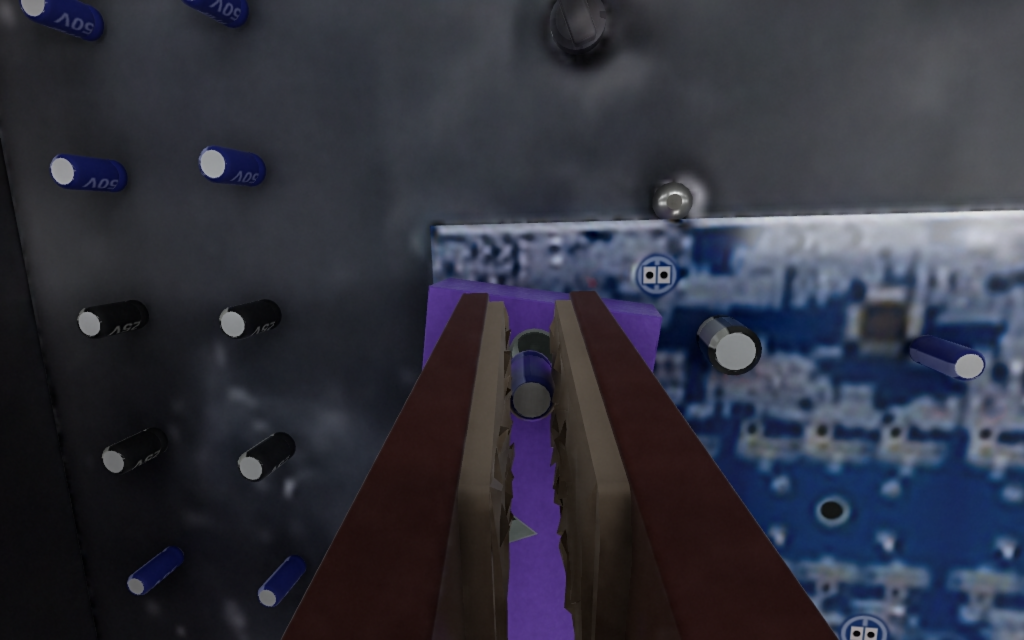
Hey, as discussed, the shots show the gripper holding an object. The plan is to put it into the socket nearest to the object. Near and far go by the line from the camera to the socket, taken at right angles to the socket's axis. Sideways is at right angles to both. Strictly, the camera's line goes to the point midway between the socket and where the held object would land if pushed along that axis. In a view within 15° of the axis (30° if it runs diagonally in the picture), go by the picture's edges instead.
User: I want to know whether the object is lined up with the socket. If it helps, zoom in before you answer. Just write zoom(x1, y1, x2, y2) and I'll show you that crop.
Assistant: zoom(480, 310, 580, 410)
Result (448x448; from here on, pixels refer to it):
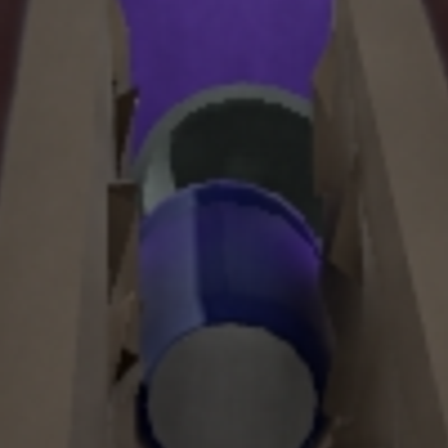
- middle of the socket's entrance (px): (247, 200)
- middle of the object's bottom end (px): (222, 269)
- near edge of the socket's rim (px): (287, 106)
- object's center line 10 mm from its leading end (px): (230, 390)
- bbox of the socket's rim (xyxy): [143, 98, 352, 301]
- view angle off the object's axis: 20 deg
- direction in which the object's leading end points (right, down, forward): [0.01, -0.25, 0.97]
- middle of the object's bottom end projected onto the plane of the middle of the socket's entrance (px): (251, 201)
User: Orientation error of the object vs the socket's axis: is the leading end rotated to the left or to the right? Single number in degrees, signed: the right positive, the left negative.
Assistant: -9
